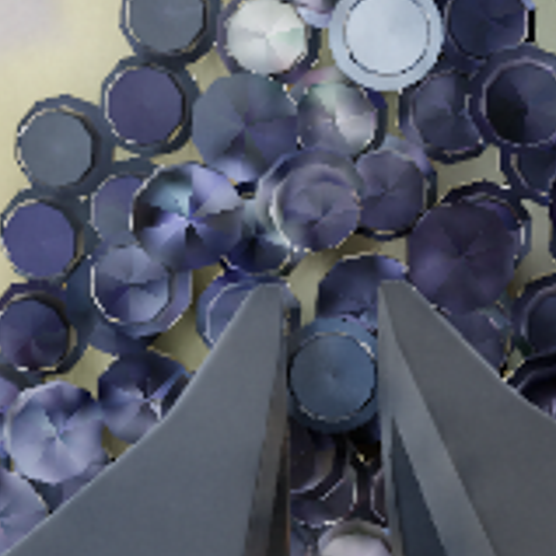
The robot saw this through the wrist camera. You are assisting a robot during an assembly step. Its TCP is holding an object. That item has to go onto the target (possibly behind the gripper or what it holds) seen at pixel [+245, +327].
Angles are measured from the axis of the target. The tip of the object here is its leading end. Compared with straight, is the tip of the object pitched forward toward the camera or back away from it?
The tip is pitched back away from the camera.
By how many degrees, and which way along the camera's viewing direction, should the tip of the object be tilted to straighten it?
15.7° toward the camera
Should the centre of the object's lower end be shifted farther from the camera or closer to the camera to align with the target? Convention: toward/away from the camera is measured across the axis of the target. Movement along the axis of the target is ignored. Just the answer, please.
closer
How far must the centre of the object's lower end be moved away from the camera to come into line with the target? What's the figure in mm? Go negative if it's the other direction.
-1.9
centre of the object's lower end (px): (330, 375)
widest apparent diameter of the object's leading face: 117 px
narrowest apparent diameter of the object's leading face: 112 px
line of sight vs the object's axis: 2.5°
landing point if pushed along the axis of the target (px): (331, 360)
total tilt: 15.7°
